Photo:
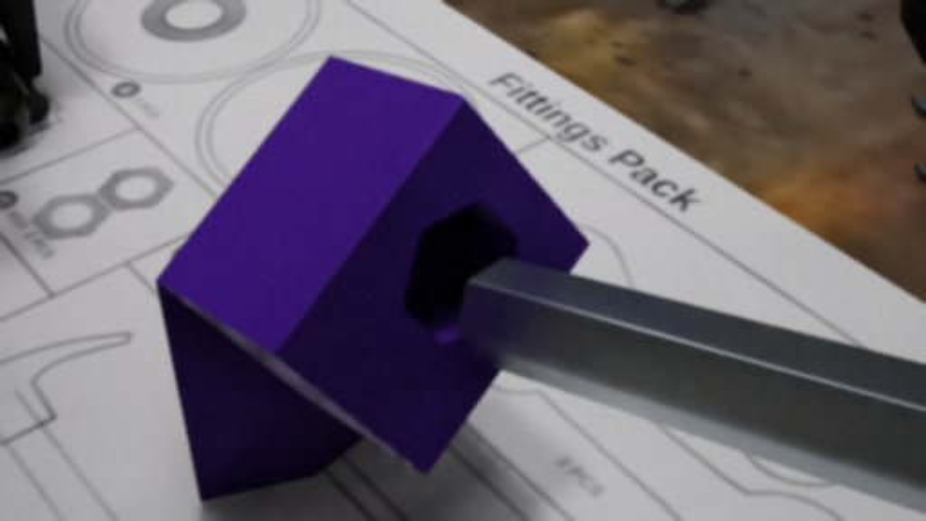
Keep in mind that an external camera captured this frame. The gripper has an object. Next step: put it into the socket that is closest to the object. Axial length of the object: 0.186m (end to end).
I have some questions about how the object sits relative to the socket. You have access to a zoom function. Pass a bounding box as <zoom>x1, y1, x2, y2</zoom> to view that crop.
<zoom>200, 21, 700, 521</zoom>
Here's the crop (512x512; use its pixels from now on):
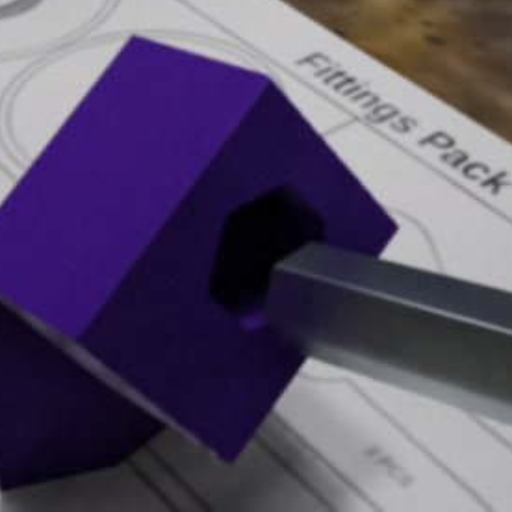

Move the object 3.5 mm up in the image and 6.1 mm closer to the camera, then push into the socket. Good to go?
No. Swing the object's tail end 6.2° down in the image, pivoting on its leading end. Then make that move, and guide it straight in.

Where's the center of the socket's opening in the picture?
(268, 257)

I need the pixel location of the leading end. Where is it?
(302, 296)

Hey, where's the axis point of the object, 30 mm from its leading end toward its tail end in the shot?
(443, 338)

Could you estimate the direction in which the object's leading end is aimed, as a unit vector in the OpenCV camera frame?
[-0.67, -0.18, 0.72]

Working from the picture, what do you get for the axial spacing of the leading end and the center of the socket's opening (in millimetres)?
4.6 mm

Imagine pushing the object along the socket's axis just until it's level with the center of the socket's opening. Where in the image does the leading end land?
(284, 288)
